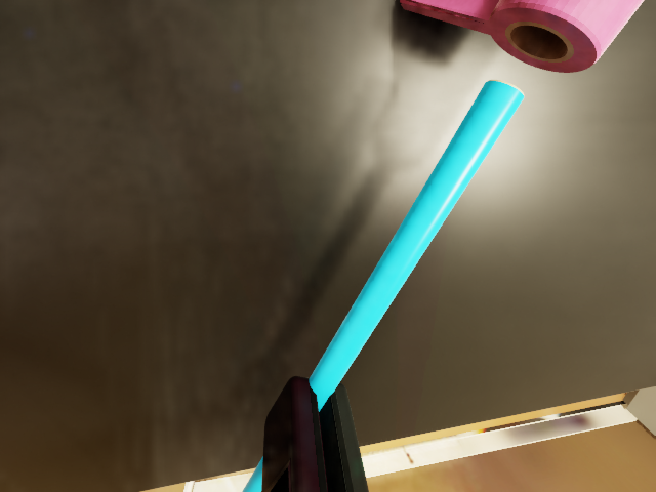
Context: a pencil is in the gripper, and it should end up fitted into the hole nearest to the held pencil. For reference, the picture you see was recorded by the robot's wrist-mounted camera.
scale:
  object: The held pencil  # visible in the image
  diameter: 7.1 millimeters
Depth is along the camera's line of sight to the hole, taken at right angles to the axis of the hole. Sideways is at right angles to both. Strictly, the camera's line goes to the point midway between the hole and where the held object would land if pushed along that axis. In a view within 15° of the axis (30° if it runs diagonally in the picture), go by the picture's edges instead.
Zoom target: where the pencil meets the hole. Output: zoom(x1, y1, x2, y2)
zoom(330, 0, 620, 290)
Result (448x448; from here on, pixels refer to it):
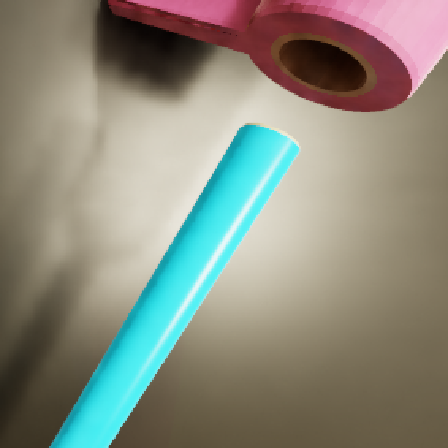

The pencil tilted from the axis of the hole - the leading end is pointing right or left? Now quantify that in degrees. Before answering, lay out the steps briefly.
Leading end at [270, 137]
30 mm back along its center line: [133, 358]
If it were straight, that would be at [124, 351]
The difference has a component of 11.1 px right
At about 7.34 px/mm, that's 11.1 / 7.34 = 1.5 mm
Its back end leans asin(1.5 / 30) = 3° that way, so its leading end points left
Answer: 3° left

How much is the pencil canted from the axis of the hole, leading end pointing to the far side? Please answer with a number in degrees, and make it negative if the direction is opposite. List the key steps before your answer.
Leading end at [270, 137]
30 mm back along its center line: [133, 358]
If it were straight, that would be at [124, 351]
The difference has a component of 1.4 px to the near side
At about 1.32 px/mm, that's 1.4 / 1.32 = 1.1 mm
Its back end leans asin(1.1 / 30) = 2° that way, so its leading end points to the far side
Answer: 2

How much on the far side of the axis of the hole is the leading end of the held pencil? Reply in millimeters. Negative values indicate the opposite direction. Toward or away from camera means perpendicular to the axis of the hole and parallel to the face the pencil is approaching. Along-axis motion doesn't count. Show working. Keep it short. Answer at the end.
Leading end at [270, 137], hole at [320, 66]
Gap along the axis ≈ 8.6 mm
Pushed straight in, it lands at [324, 58]
Its miss has a component of 9.0 px to the near side
Scale that way ≈ 4.71 px/mm
Offset = 9.0 / 4.71 = 1.9 mm
Answer: -1.9
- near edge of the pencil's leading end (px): [277, 126]
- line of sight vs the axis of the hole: 68°
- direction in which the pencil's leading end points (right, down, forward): [0.43, -0.84, -0.32]
